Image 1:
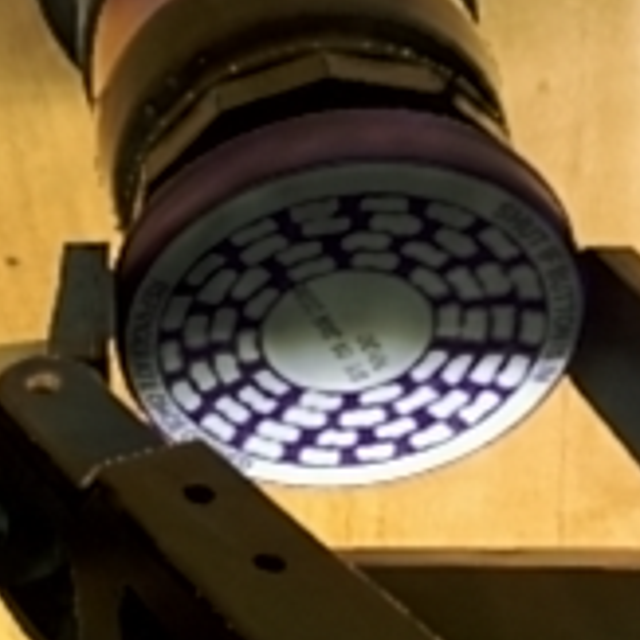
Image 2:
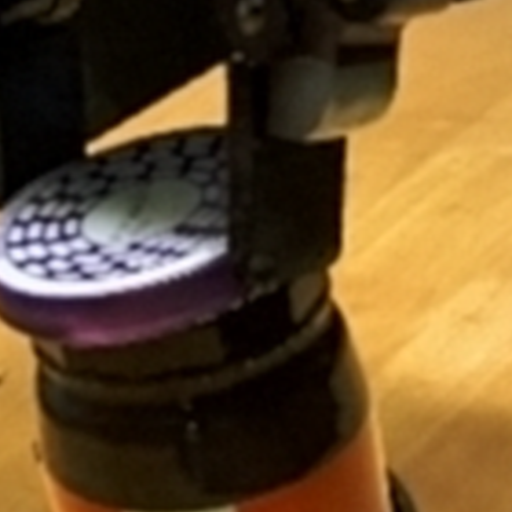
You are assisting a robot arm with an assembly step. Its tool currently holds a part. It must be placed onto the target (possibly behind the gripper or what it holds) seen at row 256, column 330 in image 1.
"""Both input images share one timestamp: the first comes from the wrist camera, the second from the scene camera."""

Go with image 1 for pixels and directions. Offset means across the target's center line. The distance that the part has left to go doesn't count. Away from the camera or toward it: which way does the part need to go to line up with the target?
toward

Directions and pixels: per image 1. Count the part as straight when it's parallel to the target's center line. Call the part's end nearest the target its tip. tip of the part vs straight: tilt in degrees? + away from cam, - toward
-5°
